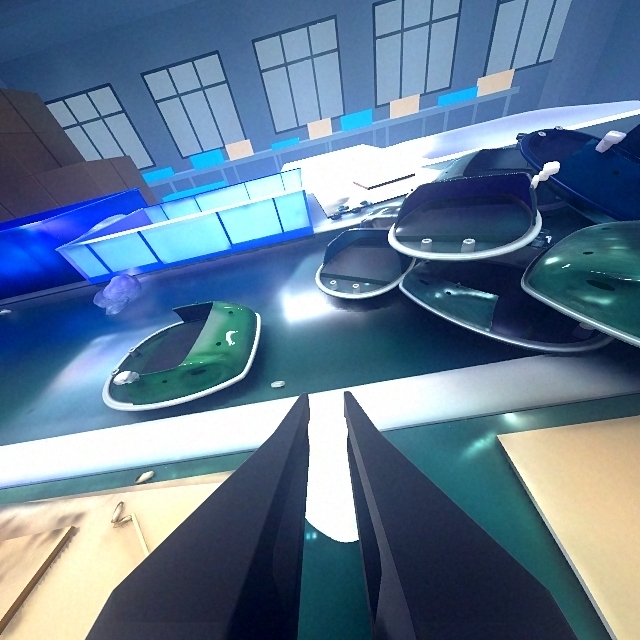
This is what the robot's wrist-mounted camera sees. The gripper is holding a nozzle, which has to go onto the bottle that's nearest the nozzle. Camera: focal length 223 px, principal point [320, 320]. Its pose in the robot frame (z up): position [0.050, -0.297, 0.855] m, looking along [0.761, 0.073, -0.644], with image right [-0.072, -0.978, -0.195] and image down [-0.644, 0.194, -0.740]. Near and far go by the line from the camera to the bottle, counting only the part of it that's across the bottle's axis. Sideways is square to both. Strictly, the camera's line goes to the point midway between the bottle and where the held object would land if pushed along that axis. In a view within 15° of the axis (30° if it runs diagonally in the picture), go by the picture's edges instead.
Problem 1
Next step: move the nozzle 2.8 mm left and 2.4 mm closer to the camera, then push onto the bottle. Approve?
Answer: Not yet. Swing the nozzle's back end 9° left and 2° closer to the camera, pivoting on its bottom. Then make that move, and guide it straight on.
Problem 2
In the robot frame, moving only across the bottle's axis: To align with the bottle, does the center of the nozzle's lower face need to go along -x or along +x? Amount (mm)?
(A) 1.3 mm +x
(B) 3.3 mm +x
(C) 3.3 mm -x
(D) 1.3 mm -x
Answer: C
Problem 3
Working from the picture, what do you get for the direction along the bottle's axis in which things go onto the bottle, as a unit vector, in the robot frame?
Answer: [0.00, 0.00, -1.00]
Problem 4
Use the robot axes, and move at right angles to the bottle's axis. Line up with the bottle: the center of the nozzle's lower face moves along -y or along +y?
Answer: +y
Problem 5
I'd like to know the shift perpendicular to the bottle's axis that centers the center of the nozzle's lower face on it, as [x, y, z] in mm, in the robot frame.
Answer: [-3.3, 1.6, 0.0]
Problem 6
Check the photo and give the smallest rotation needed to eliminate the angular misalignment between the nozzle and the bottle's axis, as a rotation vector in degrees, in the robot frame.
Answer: [-8, -6, 0]
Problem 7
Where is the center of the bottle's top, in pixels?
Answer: [327, 459]
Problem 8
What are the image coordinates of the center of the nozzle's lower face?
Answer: [328, 447]
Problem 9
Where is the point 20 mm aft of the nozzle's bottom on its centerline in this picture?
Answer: [326, 423]
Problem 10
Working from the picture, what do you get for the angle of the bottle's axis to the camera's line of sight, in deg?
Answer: 19
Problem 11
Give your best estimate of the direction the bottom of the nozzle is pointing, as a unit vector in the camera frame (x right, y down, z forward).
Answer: [0.07, 0.82, 0.57]
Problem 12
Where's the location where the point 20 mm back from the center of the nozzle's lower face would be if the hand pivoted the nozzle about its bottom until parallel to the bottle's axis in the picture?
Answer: [320, 429]
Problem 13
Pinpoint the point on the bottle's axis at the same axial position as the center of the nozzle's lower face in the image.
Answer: [325, 456]
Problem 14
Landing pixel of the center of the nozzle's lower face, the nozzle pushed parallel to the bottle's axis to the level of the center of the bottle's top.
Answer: [330, 451]
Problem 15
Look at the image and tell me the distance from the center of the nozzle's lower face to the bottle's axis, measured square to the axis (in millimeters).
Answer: 3.7
